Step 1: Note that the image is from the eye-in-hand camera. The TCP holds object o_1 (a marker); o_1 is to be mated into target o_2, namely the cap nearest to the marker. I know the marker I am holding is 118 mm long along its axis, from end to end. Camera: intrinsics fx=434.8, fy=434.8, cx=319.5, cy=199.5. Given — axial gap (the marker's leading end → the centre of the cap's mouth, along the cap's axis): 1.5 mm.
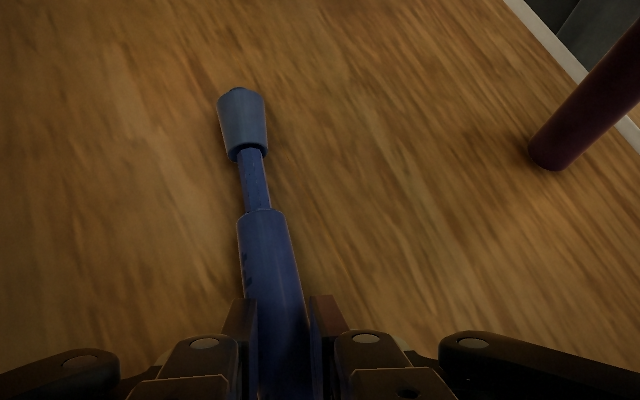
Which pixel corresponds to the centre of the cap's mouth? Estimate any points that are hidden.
x=248, y=153
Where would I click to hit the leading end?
x=249, y=154
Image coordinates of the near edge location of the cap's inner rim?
x=246, y=143
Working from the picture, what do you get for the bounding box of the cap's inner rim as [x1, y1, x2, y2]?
[229, 143, 266, 163]
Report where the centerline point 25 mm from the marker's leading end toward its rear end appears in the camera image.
x=260, y=216
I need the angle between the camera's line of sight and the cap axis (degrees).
57.0
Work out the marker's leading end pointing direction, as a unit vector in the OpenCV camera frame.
[-0.21, -0.87, 0.44]
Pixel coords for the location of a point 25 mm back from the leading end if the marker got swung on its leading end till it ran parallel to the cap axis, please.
x=259, y=216
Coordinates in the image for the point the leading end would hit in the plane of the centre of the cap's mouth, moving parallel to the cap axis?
x=248, y=151
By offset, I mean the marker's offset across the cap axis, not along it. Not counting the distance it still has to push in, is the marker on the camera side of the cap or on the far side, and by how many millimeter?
On the camera side, 1.6 mm.
